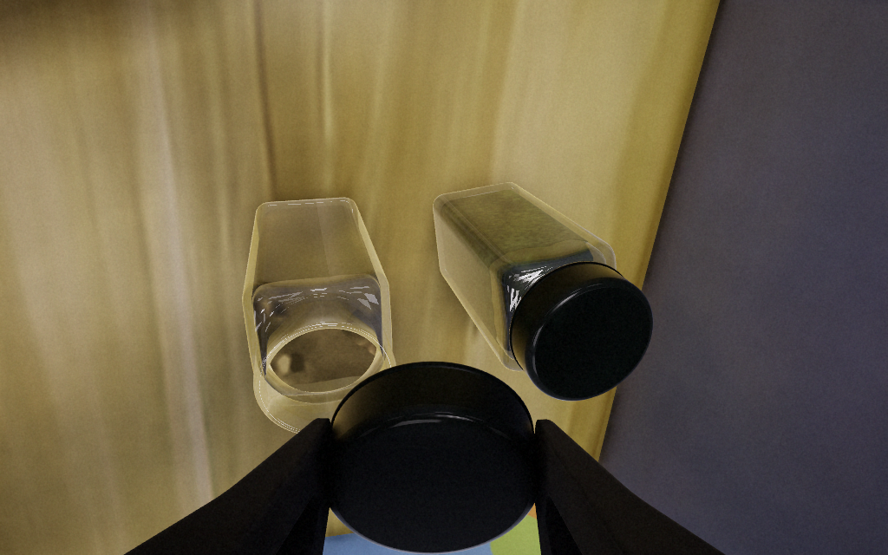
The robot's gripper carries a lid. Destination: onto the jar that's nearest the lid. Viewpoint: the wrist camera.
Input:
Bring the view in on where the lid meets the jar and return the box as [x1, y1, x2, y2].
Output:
[160, 140, 570, 550]
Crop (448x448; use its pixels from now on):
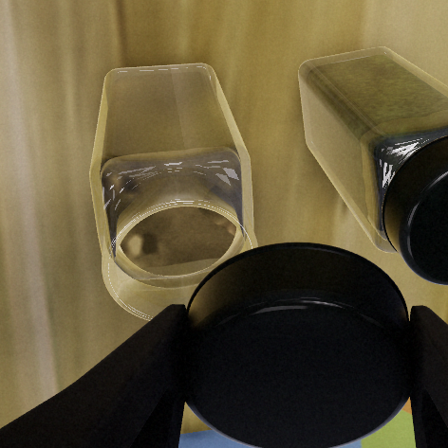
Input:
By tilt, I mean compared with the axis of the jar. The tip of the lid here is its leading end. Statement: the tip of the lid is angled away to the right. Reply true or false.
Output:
true
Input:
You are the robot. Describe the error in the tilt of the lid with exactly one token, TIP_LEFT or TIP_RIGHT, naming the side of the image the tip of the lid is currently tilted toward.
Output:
TIP_RIGHT
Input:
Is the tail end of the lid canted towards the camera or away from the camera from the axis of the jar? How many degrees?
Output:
away, 4°
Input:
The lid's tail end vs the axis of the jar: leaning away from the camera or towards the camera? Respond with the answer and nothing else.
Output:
away
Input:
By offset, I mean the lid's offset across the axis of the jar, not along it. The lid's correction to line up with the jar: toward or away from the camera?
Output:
Away
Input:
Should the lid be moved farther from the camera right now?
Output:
Yes
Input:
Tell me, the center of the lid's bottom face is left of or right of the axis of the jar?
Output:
right
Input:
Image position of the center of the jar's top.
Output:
[183, 264]
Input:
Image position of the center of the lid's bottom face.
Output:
[297, 327]
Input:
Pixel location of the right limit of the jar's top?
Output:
[258, 244]
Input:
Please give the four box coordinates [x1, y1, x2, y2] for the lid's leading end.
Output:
[185, 240, 408, 397]
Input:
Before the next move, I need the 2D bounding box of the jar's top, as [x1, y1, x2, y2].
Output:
[101, 197, 259, 325]
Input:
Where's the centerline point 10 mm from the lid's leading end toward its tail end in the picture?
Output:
[297, 369]
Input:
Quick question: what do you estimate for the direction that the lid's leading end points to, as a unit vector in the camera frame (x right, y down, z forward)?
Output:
[-0.02, -0.51, 0.86]
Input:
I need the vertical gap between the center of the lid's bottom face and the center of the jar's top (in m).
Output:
0.0341 m
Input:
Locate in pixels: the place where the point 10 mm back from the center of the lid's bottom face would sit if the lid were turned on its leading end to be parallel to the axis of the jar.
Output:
[310, 364]
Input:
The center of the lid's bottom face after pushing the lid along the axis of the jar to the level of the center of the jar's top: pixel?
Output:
[263, 234]
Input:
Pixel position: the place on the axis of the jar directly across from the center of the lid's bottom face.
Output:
[195, 368]
